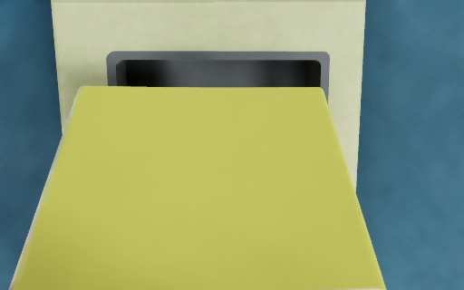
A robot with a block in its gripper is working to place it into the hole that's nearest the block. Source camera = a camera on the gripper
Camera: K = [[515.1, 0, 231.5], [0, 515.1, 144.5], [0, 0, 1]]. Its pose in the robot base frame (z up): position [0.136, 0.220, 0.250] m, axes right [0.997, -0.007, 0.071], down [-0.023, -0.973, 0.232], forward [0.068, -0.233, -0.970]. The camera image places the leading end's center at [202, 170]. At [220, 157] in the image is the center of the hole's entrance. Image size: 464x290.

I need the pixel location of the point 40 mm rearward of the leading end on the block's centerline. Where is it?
[202, 271]
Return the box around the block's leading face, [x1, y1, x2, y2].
[77, 82, 322, 238]
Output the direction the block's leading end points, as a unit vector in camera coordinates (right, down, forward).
[-0.05, -0.66, 0.75]
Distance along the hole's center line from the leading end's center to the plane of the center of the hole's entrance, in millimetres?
18.7 mm
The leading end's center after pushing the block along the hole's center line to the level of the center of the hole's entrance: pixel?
[201, 155]
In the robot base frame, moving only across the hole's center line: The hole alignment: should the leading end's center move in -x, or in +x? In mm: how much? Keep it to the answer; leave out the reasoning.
+x, 7.0 mm
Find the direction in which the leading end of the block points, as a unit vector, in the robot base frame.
[0.02, 0.46, -0.89]
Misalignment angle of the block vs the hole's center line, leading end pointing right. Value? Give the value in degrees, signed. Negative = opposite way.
1
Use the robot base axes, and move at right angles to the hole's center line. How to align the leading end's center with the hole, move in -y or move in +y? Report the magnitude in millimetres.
-y, 0.9 mm
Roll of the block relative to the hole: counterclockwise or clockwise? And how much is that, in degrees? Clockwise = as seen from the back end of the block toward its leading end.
0 deg
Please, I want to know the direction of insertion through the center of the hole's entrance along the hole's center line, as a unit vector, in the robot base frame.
[0.00, 0.00, -1.00]
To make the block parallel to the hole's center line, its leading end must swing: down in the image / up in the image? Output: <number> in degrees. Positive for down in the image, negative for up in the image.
28
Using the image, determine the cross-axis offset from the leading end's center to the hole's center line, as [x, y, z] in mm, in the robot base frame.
[7.0, -0.9, 0.0]
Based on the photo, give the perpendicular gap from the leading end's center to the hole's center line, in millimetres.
7.1 mm
